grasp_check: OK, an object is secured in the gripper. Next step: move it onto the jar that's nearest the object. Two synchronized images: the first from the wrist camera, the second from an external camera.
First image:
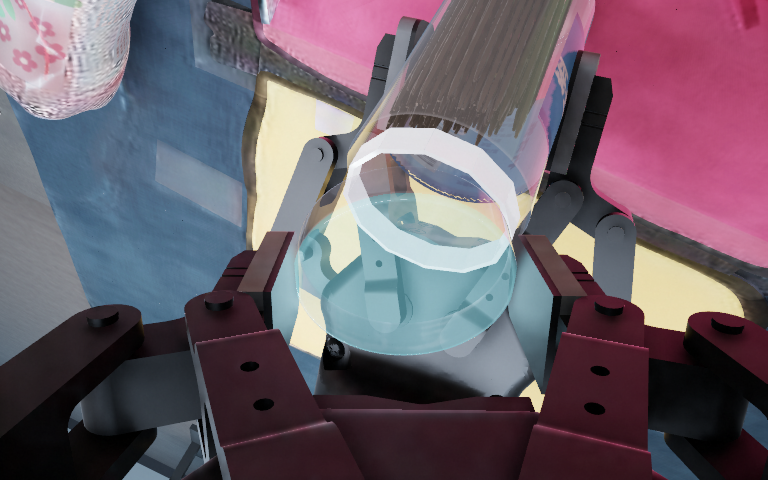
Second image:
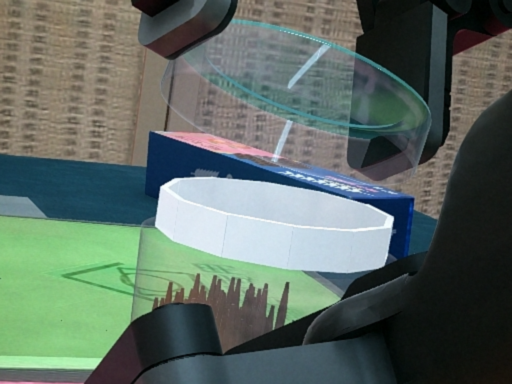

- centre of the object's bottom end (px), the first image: (404, 253)
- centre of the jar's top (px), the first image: (424, 216)
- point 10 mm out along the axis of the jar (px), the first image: (411, 243)
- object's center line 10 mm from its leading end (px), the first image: (404, 280)
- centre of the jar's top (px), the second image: (278, 201)
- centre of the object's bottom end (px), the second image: (285, 133)
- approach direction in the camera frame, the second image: [-0.15, 0.98, 0.16]
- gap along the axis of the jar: 14.0 mm
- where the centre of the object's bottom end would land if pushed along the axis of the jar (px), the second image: (275, 200)
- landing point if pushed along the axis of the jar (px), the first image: (422, 214)
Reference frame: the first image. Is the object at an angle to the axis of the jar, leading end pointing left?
yes
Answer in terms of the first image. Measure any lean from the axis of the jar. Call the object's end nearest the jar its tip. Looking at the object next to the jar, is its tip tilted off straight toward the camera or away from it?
Its tip is tilted off away from the camera.
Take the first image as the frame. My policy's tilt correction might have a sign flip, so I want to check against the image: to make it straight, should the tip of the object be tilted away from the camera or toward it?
The tip should be tilted toward the camera.
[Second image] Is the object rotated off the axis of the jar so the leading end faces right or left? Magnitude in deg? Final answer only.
10° left
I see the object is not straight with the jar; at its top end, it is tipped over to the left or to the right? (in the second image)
It is tipped to the right.
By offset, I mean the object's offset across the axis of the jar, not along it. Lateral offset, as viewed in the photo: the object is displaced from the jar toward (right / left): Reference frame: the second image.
Left
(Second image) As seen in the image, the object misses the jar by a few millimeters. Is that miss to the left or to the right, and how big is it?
To the left, 0.7 mm
